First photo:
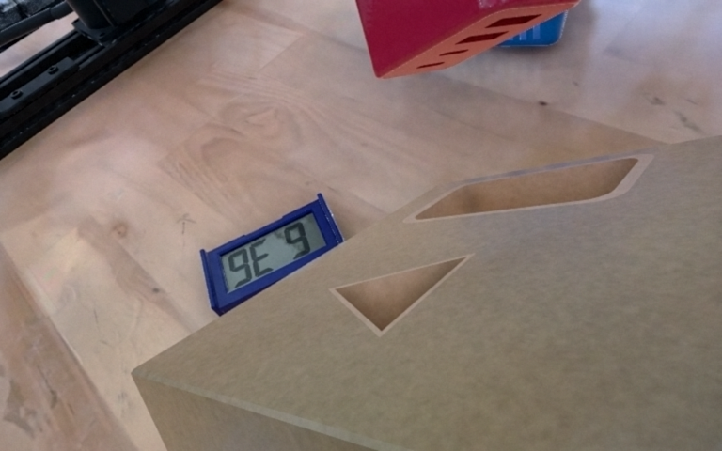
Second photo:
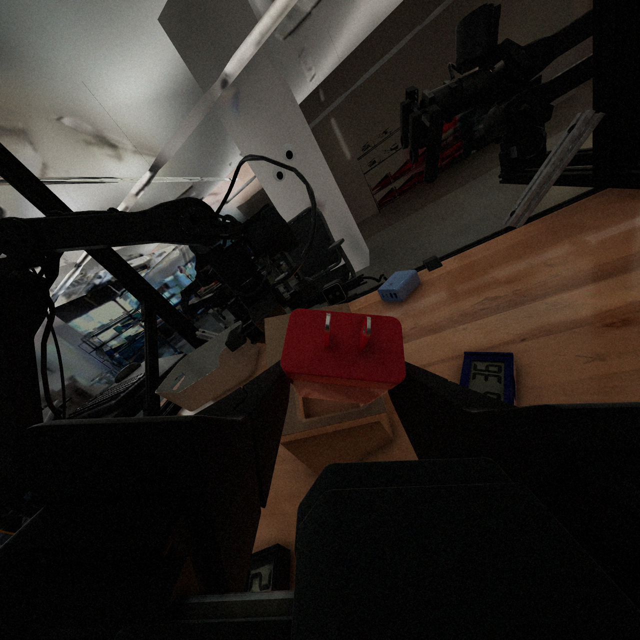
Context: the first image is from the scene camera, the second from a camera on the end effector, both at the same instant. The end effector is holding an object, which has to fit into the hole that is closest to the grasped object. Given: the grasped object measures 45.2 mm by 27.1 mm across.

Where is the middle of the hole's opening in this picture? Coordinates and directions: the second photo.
[329, 392]

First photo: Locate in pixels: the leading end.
[467, 45]

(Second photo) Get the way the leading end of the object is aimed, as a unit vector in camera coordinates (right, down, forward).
[0.01, 0.48, 0.88]

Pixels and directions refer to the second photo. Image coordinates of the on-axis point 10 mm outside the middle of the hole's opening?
[329, 388]

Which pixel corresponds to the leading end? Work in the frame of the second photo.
[335, 377]

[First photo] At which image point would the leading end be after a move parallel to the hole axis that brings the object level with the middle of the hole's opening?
[506, 190]

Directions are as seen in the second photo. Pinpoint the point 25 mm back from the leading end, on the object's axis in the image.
[338, 365]

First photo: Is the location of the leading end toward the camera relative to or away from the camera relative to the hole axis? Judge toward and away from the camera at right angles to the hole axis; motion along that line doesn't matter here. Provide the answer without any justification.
away

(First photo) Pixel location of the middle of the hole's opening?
[519, 190]

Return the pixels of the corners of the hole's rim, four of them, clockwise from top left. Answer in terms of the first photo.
[407, 221], [462, 185], [643, 155], [608, 197]

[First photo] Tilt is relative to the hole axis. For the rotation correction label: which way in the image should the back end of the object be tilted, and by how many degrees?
Left, 2°

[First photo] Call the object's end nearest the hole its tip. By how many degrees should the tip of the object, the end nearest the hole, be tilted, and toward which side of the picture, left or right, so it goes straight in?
2° to the right

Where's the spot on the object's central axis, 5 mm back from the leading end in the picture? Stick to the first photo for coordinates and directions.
[462, 23]

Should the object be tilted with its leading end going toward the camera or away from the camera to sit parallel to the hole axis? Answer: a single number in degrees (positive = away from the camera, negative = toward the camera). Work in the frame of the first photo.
7

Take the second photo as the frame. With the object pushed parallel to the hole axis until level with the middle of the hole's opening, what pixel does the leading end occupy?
[335, 393]

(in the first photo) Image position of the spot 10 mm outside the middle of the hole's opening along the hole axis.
[508, 149]

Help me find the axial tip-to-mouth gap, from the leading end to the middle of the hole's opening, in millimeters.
35.0

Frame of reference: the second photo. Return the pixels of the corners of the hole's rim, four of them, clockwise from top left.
[296, 380], [354, 368], [365, 405], [301, 419]

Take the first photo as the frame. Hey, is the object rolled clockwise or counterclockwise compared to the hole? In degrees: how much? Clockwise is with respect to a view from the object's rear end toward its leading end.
17 degrees clockwise

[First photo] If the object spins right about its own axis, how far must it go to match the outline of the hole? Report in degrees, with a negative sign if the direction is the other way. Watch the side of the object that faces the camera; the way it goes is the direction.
17

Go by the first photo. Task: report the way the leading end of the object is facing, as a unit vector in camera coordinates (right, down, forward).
[0.26, 0.96, 0.10]

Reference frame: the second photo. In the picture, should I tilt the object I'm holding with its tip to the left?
No

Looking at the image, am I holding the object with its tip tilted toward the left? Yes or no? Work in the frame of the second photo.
Yes
